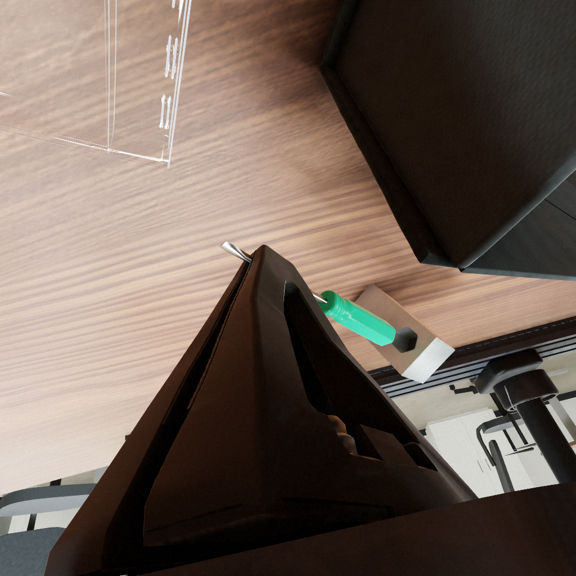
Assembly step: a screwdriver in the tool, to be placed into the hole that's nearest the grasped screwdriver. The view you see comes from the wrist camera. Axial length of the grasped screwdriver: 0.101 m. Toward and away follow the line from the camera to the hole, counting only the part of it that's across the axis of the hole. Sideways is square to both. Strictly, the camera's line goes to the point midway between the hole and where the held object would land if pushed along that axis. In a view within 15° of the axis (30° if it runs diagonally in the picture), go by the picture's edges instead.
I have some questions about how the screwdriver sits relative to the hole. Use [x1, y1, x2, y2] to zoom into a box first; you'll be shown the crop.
[340, 290, 450, 400]
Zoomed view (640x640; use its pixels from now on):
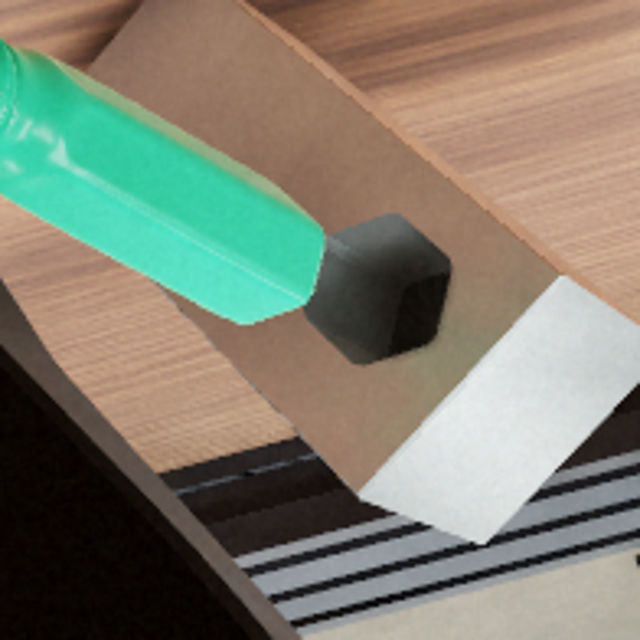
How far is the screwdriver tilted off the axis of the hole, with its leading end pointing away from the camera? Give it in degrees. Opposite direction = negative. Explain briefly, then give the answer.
If it were straight, the screwdriver would be seen about 29° from end-on
It's seen about 29° from end-on
Its back end leans 29 - 29 = 0°
=> 0
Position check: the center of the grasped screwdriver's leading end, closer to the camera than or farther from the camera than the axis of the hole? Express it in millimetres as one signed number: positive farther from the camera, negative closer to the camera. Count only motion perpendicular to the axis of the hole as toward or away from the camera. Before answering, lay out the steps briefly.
Leading end at (273, 263), hole at (376, 288)
Gap along the axis ≈ 21.4 mm
Pushed straight in, it lands at (379, 320)
Its miss has a component of 18.5 px closer to the camera
Scale that way ≈ 10.65 px/mm
Offset = 18.5 / 10.65 = 1.7 mm
=> -1.7
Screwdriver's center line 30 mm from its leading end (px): (86, 159)
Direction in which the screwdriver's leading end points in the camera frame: [0.65, 0.35, 0.68]
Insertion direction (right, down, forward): [0.65, 0.34, 0.68]
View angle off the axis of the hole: 26 degrees
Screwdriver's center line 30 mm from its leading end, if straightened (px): (86, 162)
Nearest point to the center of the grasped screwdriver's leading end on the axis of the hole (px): (270, 228)
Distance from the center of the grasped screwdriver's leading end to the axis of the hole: 3.0 mm
